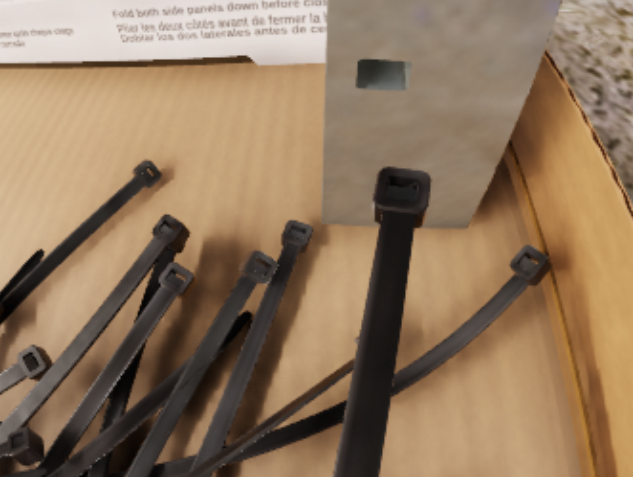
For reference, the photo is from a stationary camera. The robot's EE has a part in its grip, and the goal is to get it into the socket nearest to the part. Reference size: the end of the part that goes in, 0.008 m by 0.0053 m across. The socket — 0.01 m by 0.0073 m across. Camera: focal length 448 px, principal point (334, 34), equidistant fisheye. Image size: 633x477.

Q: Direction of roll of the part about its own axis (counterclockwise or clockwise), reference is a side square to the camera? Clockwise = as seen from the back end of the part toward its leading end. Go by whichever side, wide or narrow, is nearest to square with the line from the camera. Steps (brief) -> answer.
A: Across its leading end, its midline runs from (377, 174) to (426, 174)
Square to the camera, that would run from (377, 176) to (426, 172)
So it's rolled about 6° clockwise
=> clockwise

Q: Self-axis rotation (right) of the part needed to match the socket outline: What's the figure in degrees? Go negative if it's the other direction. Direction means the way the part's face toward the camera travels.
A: 4

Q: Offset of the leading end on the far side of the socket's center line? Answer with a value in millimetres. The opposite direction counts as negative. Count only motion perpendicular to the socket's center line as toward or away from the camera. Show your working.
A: Leading end at (402, 174), socket at (383, 75)
Gap along the axis ≈ 24.7 mm
Pushed straight in, it lands at (395, 66)
Its miss has a component of 8.3 px closer to the camera
Scale that way ≈ 4.17 px/mm
Offset = 8.3 / 4.17 = 2.0 mm
=> -2.0

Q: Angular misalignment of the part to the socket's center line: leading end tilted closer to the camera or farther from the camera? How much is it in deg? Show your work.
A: Leading end at (402, 174)
30 mm back along its center line: (407, 386)
If it were straight, that would be at (407, 386)
The difference has a component of 0.1 px farther from the camera
At about 1.53 px/mm, that's 0.1 / 1.53 = 0.1 mm
Its back end leans asin(0.1 / 30) = 0° that way
=> 0 degrees

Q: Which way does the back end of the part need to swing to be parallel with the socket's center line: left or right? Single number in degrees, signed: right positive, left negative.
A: 0
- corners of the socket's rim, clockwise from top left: (358, 58), (412, 61), (407, 91), (355, 88)
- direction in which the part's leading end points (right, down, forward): [0.06, -0.57, 0.82]
